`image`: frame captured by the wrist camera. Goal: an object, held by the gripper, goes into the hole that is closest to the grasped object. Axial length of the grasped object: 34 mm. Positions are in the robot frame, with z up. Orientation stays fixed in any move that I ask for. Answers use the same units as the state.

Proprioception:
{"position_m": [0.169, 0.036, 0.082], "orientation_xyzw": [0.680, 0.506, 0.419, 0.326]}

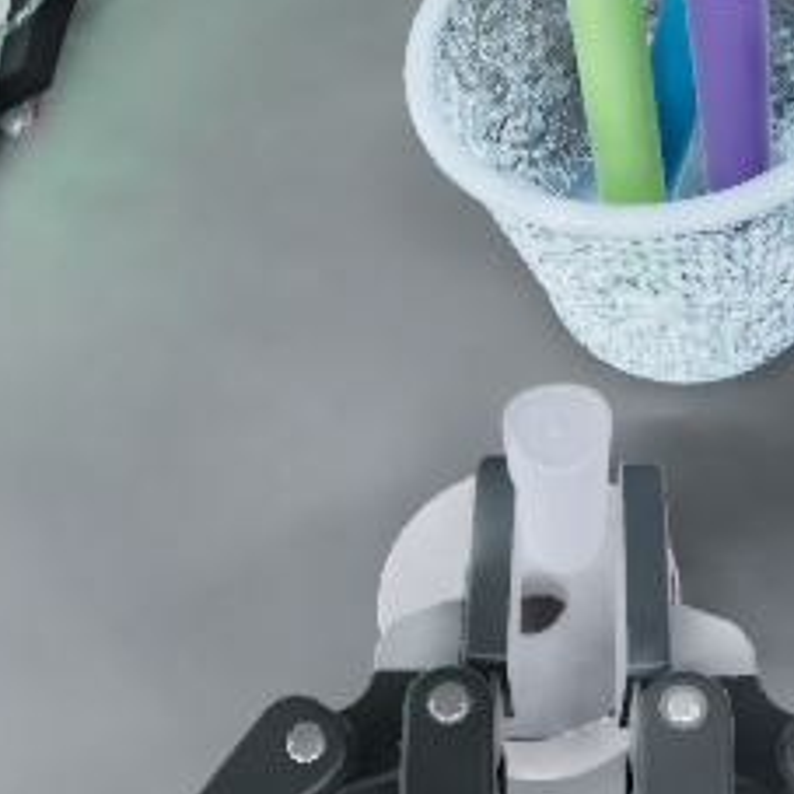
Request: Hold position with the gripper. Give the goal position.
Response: [0.169, 0.036, 0.082]
